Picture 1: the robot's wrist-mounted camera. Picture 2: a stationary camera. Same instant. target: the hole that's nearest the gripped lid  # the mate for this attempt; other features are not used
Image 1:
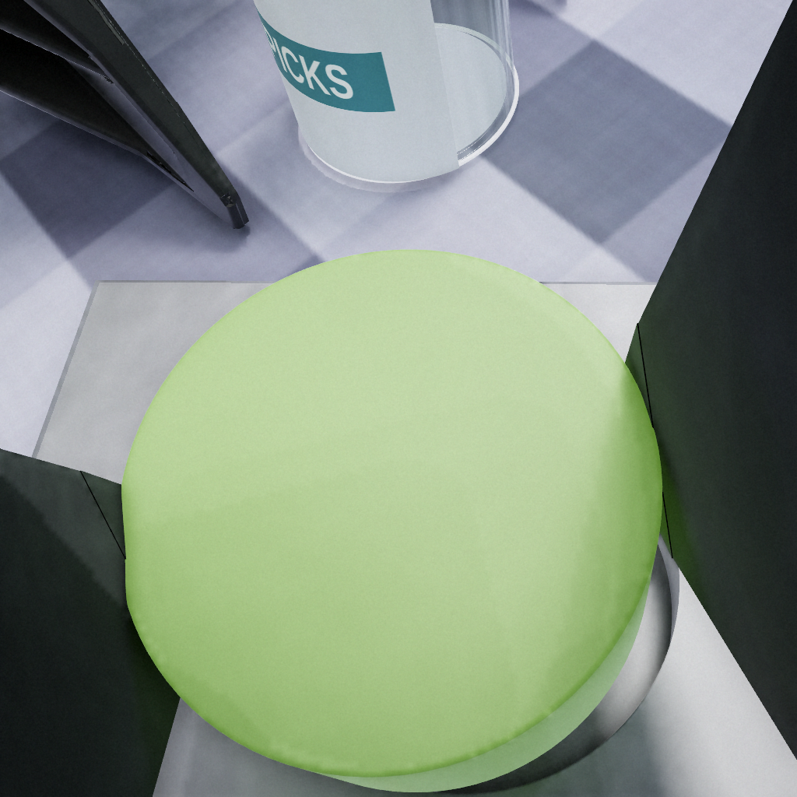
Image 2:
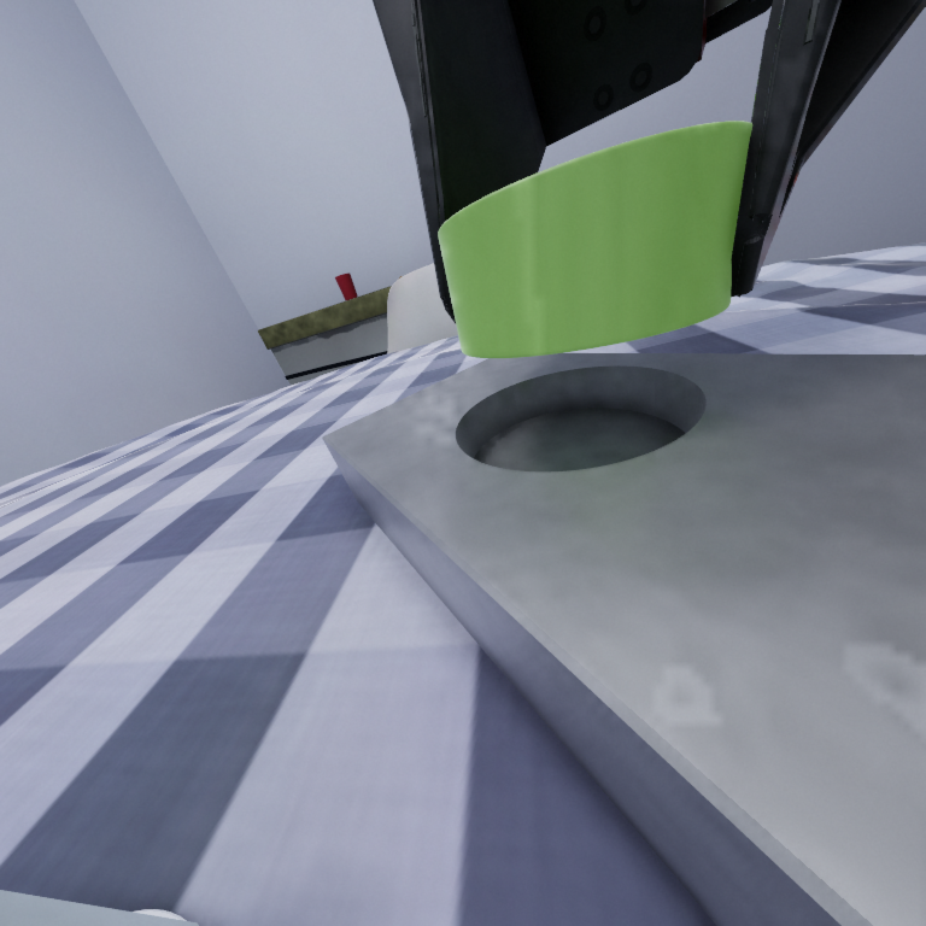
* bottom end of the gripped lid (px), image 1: (416, 548)
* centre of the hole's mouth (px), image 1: (459, 566)
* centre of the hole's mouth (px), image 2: (564, 406)
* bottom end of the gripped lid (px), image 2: (576, 326)
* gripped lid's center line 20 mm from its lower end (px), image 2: (572, 209)
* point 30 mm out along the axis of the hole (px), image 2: (547, 262)
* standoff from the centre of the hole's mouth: 16.9 mm
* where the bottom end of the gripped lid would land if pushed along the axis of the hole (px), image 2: (583, 400)
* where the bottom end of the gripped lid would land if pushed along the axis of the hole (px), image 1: (438, 596)
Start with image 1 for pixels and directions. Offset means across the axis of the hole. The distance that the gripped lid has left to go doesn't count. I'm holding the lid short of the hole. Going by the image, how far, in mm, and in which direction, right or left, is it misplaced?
3.9 mm, left
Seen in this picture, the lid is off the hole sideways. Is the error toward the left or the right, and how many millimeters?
Toward the left, 3.9 mm
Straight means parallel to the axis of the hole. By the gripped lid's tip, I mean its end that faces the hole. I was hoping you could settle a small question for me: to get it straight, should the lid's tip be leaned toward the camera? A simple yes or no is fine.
Yes
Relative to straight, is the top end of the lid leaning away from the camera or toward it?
It leans 4 degrees toward the camera.
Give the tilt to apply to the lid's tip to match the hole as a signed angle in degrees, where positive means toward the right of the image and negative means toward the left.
-2°
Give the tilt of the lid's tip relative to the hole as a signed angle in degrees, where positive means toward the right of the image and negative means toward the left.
+2°
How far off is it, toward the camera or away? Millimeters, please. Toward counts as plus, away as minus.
+2.6 mm
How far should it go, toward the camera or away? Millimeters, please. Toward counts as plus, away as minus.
-2.6 mm
